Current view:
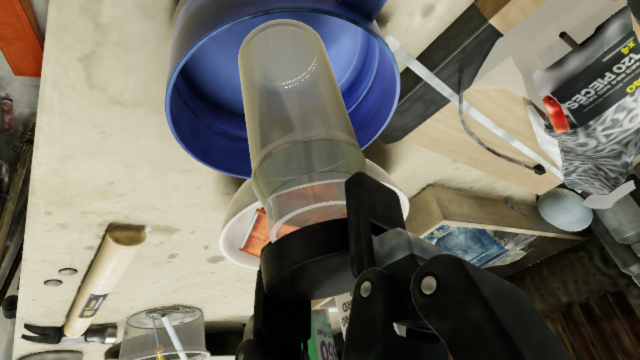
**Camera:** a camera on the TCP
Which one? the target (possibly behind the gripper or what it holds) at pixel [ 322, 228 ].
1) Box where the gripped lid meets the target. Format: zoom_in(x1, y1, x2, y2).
zoom_in(220, 120, 430, 330)
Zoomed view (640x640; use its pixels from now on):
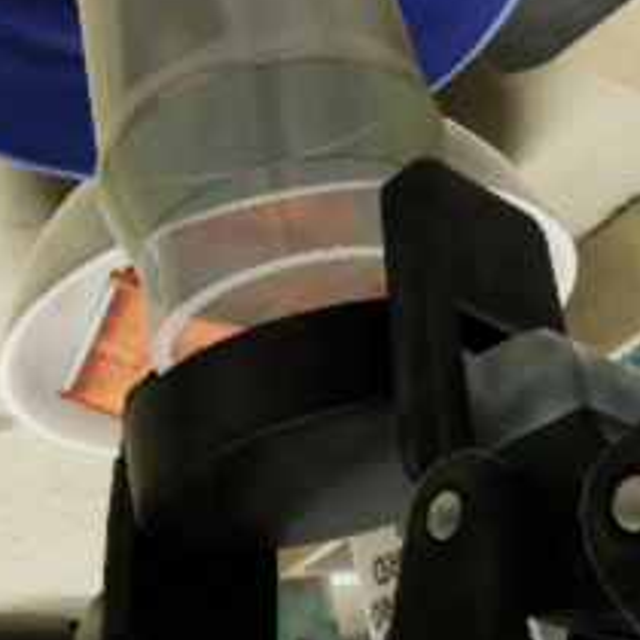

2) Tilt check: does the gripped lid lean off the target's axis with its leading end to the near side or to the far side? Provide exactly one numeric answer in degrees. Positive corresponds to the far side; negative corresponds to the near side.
-1

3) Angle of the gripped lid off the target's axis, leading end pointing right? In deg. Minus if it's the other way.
0

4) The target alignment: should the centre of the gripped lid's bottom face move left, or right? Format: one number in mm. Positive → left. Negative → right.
0.0

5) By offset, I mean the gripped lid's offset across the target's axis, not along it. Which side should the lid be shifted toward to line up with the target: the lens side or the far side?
the lens side

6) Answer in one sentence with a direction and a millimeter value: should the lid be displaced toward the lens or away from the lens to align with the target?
It should be displaced 1.8 mm toward the lens.

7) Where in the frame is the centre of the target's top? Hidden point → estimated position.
[311, 331]

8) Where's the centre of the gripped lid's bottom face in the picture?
[326, 394]

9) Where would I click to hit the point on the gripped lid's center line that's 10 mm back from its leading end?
[345, 472]

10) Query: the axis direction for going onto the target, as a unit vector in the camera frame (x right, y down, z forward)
[-0.21, -0.82, 0.54]

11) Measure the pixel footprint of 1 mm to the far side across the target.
3.4

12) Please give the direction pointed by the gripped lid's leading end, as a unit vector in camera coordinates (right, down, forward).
[-0.21, -0.82, 0.52]

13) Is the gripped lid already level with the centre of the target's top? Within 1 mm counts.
No

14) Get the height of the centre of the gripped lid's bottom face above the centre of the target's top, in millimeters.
7.9 mm

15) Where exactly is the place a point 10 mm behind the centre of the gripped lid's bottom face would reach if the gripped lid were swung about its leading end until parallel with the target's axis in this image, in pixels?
[344, 472]

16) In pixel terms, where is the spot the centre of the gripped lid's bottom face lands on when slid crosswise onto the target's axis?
[325, 389]

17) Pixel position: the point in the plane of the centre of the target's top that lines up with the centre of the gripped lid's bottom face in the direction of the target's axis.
[313, 337]

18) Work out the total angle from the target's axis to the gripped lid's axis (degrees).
1°

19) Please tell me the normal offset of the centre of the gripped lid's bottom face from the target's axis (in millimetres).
1.8 mm
